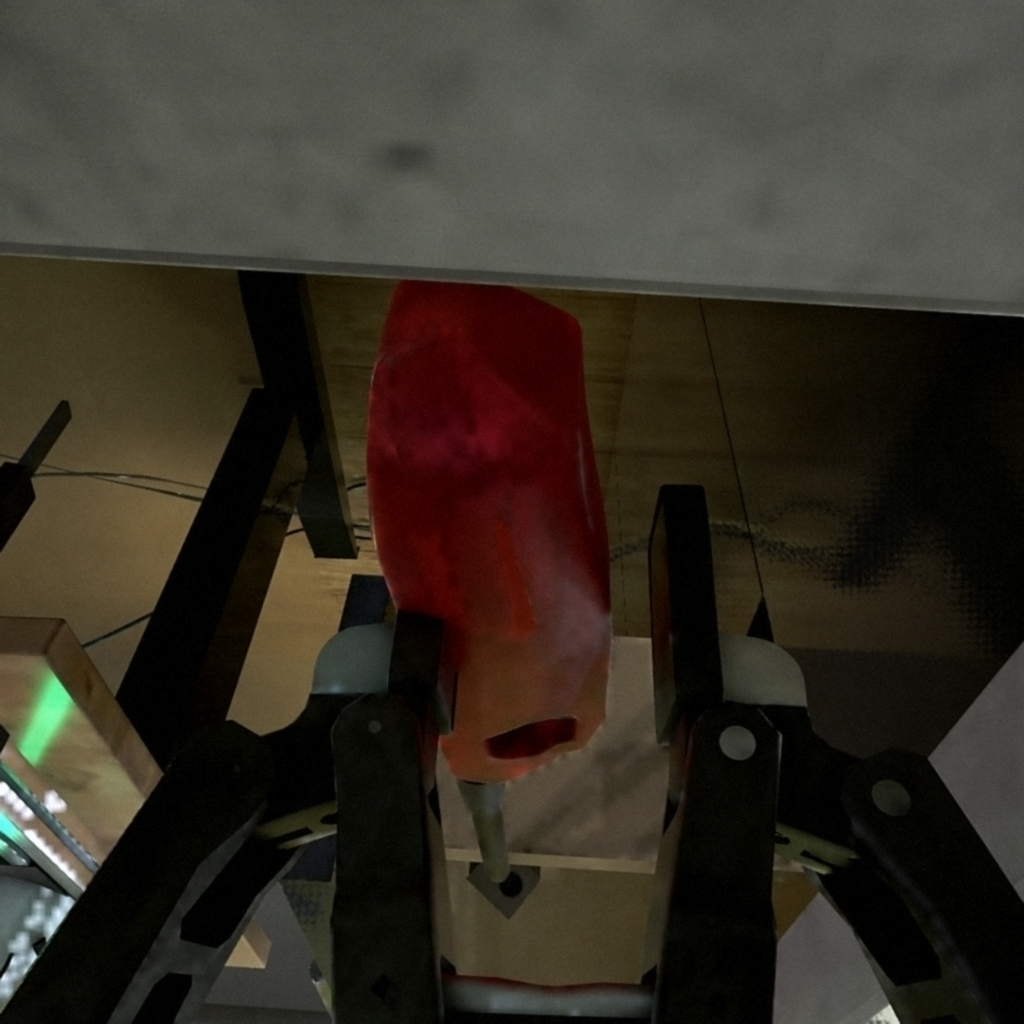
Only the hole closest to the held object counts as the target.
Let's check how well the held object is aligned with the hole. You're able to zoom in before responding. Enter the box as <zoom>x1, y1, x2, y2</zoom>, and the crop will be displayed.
<zoom>450, 820, 550, 920</zoom>
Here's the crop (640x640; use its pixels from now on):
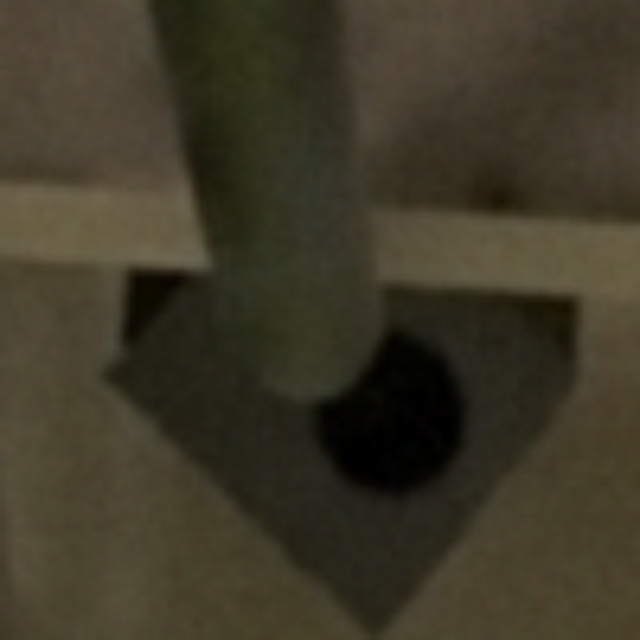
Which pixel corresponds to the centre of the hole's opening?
[388, 408]
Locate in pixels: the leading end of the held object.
[303, 316]
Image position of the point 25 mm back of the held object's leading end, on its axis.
[290, 224]
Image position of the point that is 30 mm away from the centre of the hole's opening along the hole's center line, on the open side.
[388, 393]
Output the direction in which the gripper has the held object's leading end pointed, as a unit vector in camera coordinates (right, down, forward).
[0.02, 0.58, 0.82]
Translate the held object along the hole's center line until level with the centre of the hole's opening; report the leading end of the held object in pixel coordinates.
[330, 417]
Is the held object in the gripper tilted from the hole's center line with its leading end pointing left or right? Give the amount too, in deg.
1° right
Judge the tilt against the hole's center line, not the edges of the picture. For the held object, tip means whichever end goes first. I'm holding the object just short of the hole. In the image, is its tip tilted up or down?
Down
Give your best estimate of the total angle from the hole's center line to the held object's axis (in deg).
8
